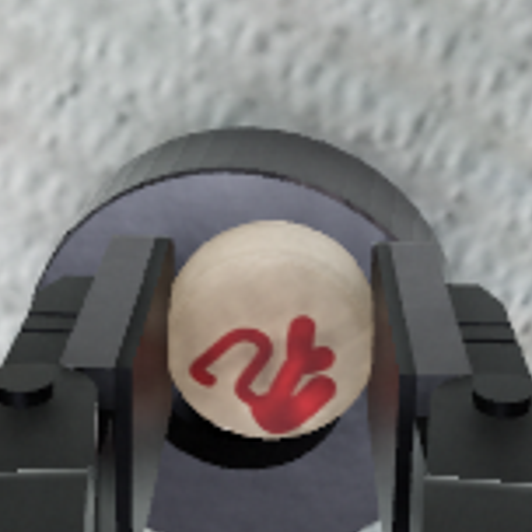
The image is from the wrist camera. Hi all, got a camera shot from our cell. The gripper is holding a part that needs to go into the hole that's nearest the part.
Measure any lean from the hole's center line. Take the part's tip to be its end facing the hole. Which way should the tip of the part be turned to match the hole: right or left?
Right
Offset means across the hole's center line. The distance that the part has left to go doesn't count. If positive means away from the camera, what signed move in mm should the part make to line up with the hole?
+15 mm
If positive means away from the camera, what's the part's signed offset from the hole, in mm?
-15 mm
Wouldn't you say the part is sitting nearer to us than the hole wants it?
Yes
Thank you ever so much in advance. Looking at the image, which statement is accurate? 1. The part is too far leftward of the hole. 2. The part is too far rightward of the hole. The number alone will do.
2
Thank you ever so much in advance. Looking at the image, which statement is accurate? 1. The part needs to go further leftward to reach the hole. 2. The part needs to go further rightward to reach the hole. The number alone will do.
1
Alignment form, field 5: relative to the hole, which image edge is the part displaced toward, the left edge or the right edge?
Right edge
